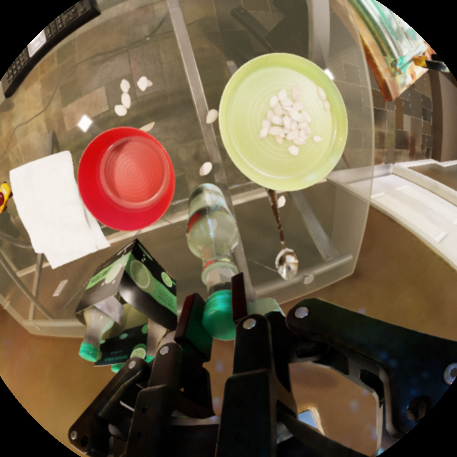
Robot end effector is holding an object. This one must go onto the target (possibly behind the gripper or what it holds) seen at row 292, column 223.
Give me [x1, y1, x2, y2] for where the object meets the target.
[180, 250, 280, 350]
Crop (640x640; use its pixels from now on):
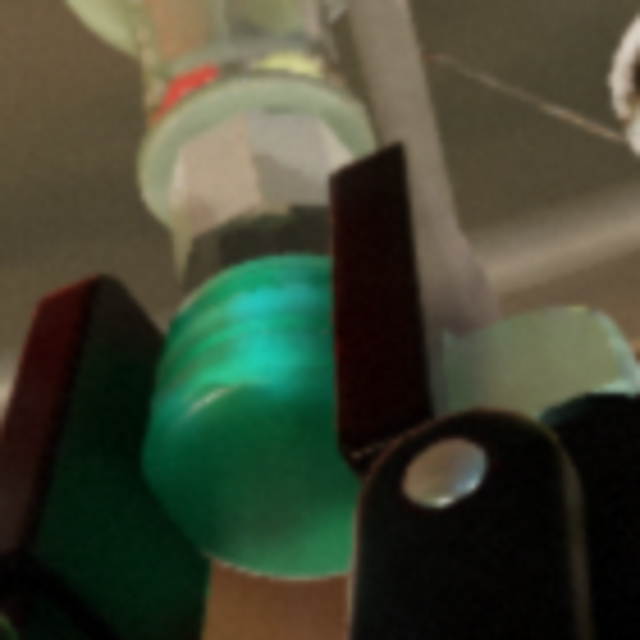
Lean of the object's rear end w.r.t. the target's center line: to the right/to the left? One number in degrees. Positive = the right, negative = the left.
-8
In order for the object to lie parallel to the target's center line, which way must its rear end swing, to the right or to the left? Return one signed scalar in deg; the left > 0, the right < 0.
-8
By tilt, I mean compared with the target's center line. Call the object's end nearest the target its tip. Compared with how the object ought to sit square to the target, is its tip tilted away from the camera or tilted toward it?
Away from the camera
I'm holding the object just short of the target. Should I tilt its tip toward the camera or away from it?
Toward the camera.
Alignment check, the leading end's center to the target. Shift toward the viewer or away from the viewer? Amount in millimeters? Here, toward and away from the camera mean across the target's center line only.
Away, 0.1 mm
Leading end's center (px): [299, 367]
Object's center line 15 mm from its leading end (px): [296, 471]
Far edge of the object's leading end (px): [314, 468]
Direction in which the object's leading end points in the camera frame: [0.01, -0.21, 0.98]
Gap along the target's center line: 12.4 mm
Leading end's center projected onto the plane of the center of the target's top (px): [278, 269]
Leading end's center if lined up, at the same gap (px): [300, 368]
